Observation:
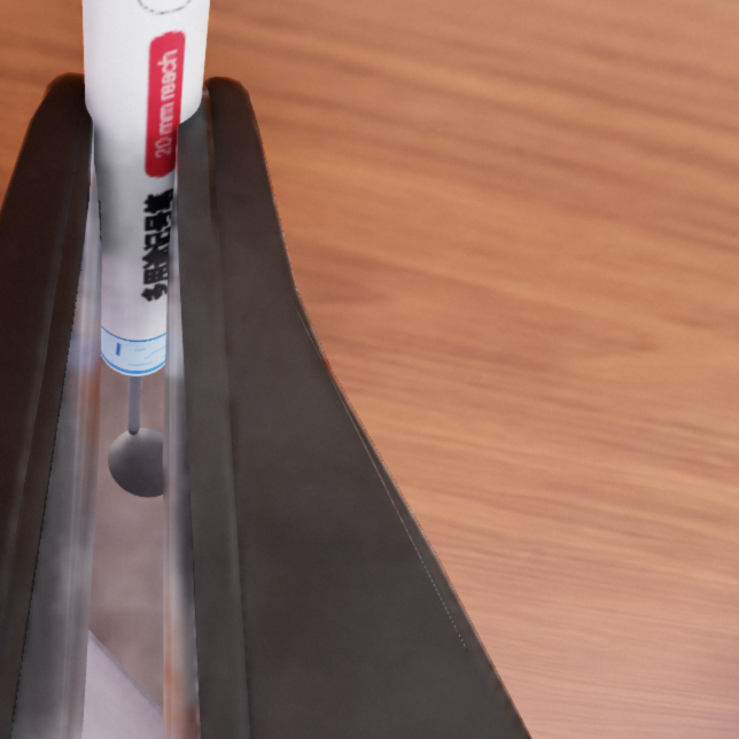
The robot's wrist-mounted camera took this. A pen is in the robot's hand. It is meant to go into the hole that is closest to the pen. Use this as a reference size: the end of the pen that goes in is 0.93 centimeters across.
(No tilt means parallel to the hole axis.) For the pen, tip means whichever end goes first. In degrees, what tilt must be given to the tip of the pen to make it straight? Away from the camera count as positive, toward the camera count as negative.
-4°

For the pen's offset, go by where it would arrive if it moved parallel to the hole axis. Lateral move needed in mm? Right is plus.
3.1 mm

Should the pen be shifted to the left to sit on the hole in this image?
No

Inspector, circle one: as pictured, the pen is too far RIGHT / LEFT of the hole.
Left

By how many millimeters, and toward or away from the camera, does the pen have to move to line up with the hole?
4.0 mm away from the camera.

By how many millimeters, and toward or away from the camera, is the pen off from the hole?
4.0 mm toward the camera.

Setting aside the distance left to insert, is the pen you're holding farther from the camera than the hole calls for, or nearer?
Nearer

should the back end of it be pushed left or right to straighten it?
right

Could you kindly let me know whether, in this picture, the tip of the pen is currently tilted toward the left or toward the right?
The tip is tilted toward the right.

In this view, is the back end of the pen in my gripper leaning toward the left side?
Yes
